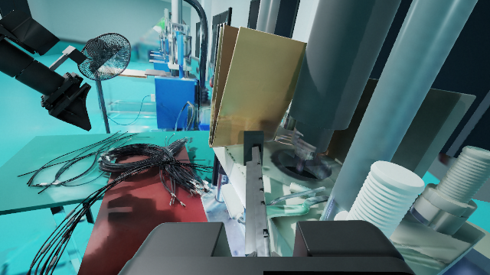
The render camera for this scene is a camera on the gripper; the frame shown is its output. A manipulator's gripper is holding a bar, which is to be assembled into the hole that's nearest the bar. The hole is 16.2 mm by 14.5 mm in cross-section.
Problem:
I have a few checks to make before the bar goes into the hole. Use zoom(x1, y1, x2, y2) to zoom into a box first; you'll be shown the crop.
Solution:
zoom(220, 100, 320, 200)
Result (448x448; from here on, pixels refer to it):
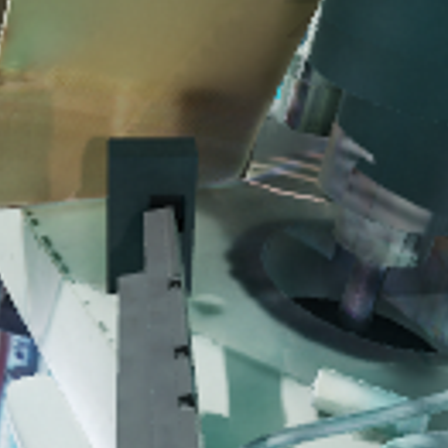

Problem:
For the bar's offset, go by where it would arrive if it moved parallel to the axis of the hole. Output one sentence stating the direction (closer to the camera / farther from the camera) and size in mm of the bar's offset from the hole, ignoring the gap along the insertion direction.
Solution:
The bar is 3 mm closer to the camera.

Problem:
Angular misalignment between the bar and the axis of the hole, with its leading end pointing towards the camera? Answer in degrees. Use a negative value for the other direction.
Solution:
0.6

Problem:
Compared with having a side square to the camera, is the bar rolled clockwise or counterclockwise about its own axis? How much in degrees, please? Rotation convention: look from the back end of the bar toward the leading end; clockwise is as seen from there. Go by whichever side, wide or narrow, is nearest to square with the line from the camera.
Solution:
Unclear from this view: probably between 4.0° clockwise and 24.0° counterclockwise. I'd look again from closer, or from another side.

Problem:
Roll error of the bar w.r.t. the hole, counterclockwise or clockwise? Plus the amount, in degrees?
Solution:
Can't tell exactly from this view: somewhere between 1.0° counterclockwise and 29.0° counterclockwise. I'd look again from closer, or from another side.
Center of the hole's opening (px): (166, 213)
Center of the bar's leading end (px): (161, 223)
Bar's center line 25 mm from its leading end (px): (164, 256)
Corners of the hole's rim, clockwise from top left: (149, 195), (185, 196), (183, 231), (148, 231)
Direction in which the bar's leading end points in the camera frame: [0.01, -0.42, 0.91]
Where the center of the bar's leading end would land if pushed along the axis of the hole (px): (159, 208)
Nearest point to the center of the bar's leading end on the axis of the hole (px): (168, 228)
